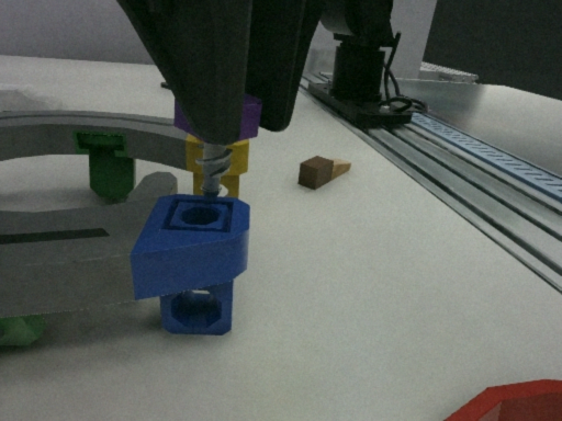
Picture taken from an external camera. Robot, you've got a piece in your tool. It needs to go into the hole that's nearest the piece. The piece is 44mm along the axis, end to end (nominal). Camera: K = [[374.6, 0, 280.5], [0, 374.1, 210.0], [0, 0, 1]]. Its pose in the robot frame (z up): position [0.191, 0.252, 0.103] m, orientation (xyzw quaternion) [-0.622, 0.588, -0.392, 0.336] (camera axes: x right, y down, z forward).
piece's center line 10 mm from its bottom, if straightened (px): [210, 167]
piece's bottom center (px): [210, 194]
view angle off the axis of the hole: 61 degrees
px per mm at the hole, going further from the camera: 1.5
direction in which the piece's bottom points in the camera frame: [-0.18, 0.85, 0.50]
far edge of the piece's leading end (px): [210, 190]
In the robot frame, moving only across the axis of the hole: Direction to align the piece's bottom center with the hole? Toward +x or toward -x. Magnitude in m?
0.0112 m -x
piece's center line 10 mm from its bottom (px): [212, 168]
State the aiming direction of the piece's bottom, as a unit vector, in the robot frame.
[0.04, 0.08, -1.00]
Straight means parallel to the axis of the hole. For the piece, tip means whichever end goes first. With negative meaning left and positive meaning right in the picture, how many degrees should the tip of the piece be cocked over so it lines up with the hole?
4°
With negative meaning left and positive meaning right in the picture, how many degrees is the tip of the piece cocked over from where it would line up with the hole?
-4°
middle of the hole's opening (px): [199, 214]
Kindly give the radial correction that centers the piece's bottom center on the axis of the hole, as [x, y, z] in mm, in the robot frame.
[-11.2, 1.6, 0.0]
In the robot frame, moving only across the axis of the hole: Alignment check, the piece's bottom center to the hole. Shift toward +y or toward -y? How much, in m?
0.0016 m +y
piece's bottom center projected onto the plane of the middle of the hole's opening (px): [210, 198]
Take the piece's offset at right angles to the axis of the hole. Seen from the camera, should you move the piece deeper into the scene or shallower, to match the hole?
Shallower
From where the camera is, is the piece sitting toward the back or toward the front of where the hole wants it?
back
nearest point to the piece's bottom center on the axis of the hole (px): [199, 209]
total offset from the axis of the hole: 0.0113 m
